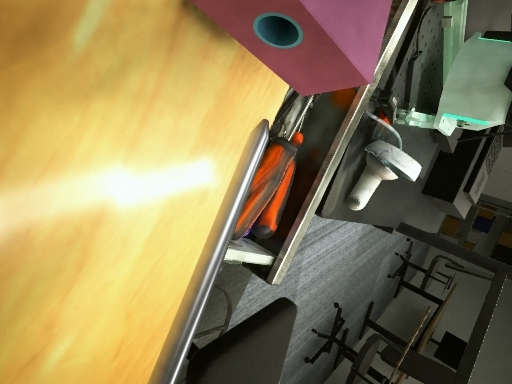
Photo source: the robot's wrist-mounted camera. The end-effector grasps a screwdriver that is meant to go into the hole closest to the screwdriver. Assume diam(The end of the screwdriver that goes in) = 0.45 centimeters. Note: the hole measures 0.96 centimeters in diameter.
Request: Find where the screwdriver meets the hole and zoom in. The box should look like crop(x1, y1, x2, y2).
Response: crop(100, 0, 400, 300)
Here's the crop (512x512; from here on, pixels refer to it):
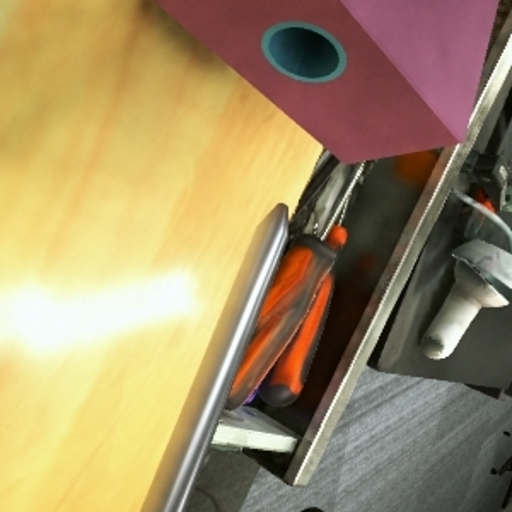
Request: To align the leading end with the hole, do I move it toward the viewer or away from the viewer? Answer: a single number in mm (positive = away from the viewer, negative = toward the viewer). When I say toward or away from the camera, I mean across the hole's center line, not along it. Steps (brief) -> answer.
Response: Leading end at (282, 206), hole at (303, 54)
Gap along the axis ≈ 20.6 mm
Pushed straight in, it lands at (324, 65)
Its miss has a component of 3.7 px away from the viewer
Scale that way ≈ 4.83 px/mm
Offset = 3.7 / 4.83 = 0.8 mm
=> -0.8
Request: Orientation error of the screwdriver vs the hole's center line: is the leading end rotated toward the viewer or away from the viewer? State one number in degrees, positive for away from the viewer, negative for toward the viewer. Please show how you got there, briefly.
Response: If it were straight, the screwdriver would be seen about 69° from end-on
It's seen about 58° from end-on
Its tail end leans 69 - 58 = 11° toward the viewer, so its leading end points away from the viewer
=> 11
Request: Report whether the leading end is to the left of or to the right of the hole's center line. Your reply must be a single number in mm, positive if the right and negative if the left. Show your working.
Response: Leading end at (282, 206), hole at (303, 54)
Gap along the axis ≈ 20.6 mm
Pushed straight in, it lands at (324, 65)
Its miss has a component of 23.5 px to the right
Scale that way ≈ 7.53 px/mm
Offset = 23.5 / 7.53 = 3.1 mm
=> 3.1
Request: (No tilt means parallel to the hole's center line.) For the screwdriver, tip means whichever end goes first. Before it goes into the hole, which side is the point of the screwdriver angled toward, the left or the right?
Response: It's angled toward the right.
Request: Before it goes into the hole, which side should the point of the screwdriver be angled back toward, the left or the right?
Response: It should be angled back toward the left.
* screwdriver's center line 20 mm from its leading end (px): (226, 345)
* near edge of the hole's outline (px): (310, 29)
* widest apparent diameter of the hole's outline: 73 px
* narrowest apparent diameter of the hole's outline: 47 px
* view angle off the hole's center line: 55 degrees
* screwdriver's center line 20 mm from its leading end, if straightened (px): (238, 355)
